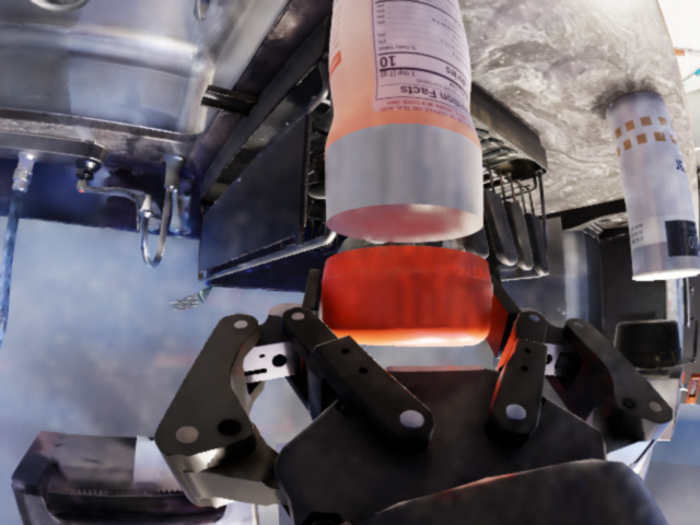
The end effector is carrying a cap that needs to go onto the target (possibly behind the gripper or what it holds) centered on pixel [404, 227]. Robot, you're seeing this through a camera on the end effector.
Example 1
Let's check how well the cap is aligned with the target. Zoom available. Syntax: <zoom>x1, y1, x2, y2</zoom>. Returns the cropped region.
<zoom>240, 110, 550, 420</zoom>
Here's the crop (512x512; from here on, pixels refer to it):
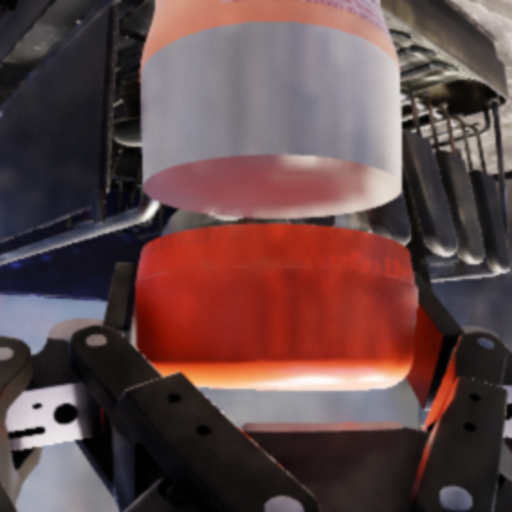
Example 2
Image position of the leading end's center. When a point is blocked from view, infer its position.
(275, 257)
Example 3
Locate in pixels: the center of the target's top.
(272, 194)
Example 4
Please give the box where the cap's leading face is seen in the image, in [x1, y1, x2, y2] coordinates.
[141, 222, 410, 279]
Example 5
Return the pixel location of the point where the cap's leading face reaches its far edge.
(275, 279)
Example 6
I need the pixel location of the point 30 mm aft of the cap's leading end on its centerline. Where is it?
(273, 370)
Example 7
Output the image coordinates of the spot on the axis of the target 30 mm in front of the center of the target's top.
(271, 311)
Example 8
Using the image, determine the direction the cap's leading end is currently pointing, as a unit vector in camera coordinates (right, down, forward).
[0.04, -0.98, 0.21]
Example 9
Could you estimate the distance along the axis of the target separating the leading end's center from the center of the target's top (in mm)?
15.2 mm
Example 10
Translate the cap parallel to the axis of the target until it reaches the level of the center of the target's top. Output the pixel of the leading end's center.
(275, 202)
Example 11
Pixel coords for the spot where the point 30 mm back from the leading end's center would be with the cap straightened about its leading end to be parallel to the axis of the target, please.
(274, 370)
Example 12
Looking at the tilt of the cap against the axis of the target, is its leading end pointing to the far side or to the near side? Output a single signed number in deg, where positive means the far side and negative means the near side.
+4
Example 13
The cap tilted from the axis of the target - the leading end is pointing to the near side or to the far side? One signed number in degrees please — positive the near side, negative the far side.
-4
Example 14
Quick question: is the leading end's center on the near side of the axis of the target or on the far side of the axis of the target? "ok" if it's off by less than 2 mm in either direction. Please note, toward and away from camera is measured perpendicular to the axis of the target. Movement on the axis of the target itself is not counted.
Far side
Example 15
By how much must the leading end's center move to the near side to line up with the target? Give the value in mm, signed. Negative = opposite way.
+9.1
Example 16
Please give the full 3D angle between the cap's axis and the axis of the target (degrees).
4°
